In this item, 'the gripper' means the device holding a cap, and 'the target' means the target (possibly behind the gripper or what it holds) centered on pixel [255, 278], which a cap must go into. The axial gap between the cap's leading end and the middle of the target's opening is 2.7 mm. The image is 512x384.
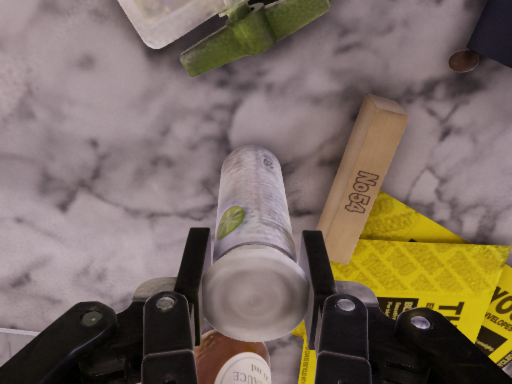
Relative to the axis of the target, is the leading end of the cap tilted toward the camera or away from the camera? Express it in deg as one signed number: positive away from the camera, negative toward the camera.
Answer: 2
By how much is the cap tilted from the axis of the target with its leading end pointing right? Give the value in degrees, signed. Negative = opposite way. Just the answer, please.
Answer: 1
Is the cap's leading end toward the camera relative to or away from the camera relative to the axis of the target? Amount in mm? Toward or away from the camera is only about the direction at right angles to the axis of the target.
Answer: toward, 2 mm
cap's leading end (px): [254, 279]
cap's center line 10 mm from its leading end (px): [254, 299]
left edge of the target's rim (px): [213, 279]
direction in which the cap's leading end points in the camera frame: [0.00, -0.45, 0.89]
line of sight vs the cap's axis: 37°
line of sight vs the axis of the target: 38°
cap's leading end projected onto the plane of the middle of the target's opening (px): [254, 274]
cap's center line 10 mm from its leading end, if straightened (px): [255, 299]
